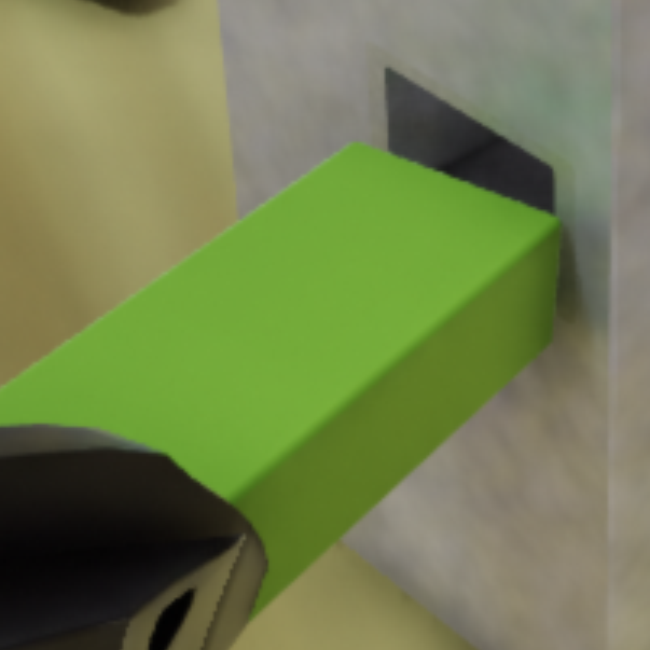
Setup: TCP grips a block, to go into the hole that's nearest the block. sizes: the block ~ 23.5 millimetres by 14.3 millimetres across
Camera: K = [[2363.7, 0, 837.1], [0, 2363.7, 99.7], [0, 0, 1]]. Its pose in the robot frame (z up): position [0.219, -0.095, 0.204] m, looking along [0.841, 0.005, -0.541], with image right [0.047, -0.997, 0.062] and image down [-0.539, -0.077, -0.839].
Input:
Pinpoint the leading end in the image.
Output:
[454, 239]

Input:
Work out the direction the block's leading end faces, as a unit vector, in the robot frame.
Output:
[0.92, -0.39, -0.08]

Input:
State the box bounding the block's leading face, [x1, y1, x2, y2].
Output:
[350, 136, 566, 342]

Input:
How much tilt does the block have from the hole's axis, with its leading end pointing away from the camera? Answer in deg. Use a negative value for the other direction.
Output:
15

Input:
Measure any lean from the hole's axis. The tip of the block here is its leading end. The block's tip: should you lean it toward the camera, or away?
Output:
toward

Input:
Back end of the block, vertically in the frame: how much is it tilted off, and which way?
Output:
8°, down

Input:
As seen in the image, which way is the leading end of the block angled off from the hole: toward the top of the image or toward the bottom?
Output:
top

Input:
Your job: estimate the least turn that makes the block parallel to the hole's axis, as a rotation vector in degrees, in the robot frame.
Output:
[-3, -4, -16]

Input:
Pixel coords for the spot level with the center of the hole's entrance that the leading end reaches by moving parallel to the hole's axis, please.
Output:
[487, 222]

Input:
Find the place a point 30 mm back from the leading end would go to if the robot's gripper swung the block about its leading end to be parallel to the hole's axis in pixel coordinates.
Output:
[188, 379]

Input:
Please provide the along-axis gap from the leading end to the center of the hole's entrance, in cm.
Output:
0.4 cm

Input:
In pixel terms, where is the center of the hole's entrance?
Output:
[468, 181]

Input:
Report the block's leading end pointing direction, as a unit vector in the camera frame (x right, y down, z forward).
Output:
[0.42, -0.40, 0.81]

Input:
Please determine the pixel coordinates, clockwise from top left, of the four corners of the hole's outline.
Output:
[384, 64], [554, 168], [555, 300], [390, 192]

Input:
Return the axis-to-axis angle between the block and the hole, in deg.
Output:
17°
